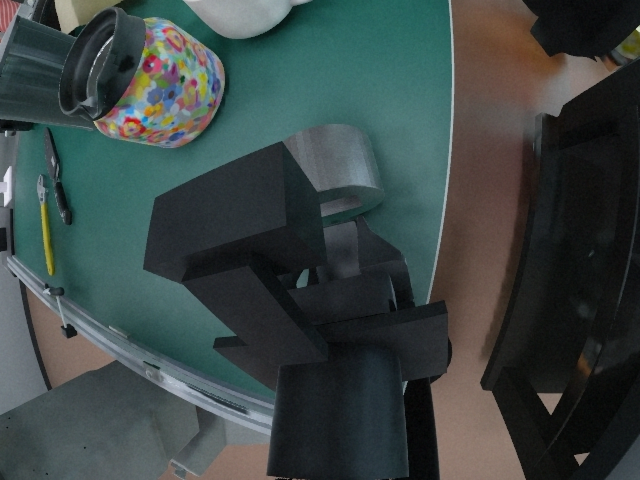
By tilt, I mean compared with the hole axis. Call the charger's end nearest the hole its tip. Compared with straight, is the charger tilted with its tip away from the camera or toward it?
It's tilted with its tip toward the camera.
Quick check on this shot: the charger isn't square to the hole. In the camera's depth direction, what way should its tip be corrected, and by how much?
Away from the camera, 10°
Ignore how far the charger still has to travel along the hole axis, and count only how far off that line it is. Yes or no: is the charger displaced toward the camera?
No
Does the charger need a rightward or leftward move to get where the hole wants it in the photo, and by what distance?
Rightward, 1.9 mm
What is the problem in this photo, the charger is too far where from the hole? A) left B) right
A
